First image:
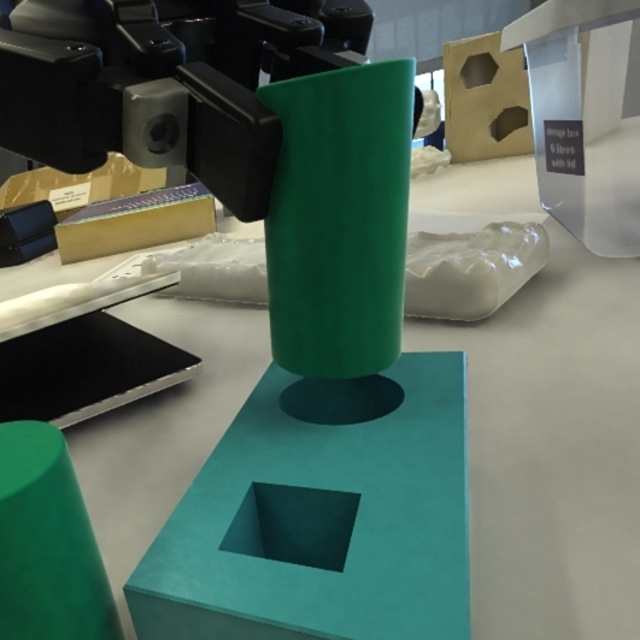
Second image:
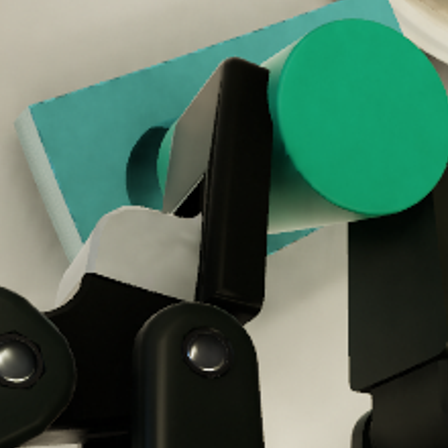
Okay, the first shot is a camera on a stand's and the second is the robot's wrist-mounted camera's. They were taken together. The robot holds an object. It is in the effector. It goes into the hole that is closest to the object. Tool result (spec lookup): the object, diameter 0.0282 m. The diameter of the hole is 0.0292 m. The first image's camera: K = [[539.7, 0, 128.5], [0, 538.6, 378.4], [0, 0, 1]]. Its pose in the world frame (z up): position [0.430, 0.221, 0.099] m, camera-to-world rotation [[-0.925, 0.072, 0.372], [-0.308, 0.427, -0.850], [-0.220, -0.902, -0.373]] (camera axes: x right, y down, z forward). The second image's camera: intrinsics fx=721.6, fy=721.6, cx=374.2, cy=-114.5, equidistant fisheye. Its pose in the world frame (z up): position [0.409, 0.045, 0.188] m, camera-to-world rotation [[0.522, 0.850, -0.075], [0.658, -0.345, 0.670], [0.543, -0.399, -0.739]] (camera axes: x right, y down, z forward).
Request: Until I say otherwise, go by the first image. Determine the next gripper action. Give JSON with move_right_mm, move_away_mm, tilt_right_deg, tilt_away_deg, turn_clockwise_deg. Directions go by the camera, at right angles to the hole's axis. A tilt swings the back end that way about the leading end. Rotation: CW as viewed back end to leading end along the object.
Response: {"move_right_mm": 0.3, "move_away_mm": 3.1, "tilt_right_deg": -4, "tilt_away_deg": 2, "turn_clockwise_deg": 0}
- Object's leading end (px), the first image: (333, 353)
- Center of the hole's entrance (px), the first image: (338, 395)
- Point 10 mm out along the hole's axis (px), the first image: (335, 359)
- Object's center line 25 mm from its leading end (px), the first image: (333, 247)
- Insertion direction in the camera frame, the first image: [0.22, 0.90, 0.37]
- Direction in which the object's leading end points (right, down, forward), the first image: [0.16, 0.89, 0.42]
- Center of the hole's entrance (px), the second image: (190, 181)
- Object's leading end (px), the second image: (223, 171)
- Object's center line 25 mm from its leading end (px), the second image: (272, 153)
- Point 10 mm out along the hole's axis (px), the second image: (205, 179)
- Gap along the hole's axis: 12.9 mm
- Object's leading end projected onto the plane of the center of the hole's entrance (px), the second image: (201, 174)
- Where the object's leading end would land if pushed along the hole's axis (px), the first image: (338, 401)

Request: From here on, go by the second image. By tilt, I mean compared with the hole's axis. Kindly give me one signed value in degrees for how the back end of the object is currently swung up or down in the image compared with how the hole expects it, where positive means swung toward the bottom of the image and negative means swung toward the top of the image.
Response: -4°

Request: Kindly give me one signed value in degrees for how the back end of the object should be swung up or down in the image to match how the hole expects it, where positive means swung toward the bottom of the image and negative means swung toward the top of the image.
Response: +4°
